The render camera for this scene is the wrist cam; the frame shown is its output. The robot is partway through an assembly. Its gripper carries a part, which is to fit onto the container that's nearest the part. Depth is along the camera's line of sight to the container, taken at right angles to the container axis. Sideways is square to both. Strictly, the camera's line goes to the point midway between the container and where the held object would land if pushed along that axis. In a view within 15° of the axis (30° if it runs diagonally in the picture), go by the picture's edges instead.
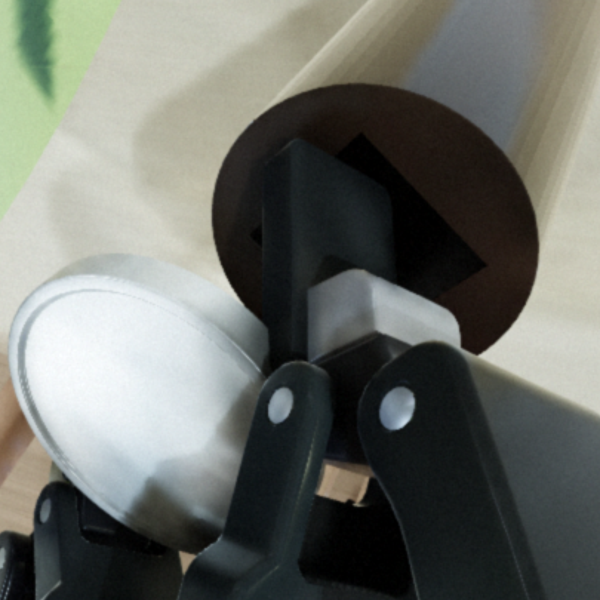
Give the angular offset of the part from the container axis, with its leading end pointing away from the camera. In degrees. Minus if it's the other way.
0.6

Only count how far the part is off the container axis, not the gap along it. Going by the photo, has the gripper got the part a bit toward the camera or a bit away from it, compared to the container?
A bit away from the camera, 23.7 mm.

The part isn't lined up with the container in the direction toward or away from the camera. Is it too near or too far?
Too far

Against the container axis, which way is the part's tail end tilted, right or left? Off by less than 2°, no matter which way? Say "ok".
Left
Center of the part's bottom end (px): (167,405)
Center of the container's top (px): (359,249)
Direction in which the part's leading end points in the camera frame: [0.53, -0.59, 0.62]
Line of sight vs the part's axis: 51.5°
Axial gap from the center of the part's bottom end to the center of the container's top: 31.2 mm
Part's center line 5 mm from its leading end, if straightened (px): (153,425)
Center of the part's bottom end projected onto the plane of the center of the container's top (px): (243,301)
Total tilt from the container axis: 4.4°
